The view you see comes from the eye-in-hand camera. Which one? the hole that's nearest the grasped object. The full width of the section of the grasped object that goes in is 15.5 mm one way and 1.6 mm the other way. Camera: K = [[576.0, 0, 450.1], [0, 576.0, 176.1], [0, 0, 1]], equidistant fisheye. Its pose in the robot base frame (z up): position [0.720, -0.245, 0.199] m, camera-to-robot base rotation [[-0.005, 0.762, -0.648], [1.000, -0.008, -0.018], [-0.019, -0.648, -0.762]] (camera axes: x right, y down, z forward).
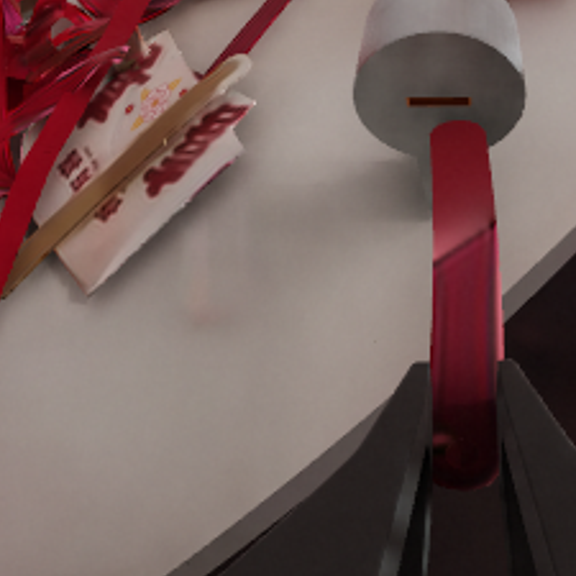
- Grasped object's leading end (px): [458, 122]
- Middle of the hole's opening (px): [439, 101]
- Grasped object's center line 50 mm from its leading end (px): [460, 281]
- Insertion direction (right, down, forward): [0.00, -0.76, 0.65]
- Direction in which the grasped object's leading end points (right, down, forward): [0.00, -0.77, 0.64]
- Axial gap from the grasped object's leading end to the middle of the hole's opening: 9 mm
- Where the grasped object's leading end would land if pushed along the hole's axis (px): [458, 100]
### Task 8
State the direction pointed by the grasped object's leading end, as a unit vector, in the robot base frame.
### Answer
[-1.00, -0.01, 0.01]
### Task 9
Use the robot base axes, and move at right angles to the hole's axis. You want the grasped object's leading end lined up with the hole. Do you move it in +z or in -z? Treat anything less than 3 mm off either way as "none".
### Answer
none
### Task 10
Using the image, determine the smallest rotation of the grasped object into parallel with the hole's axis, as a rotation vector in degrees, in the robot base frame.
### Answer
[0, -1, 0]
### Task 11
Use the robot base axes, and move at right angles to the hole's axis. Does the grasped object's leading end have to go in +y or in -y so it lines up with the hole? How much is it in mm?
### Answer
-y, 6 mm
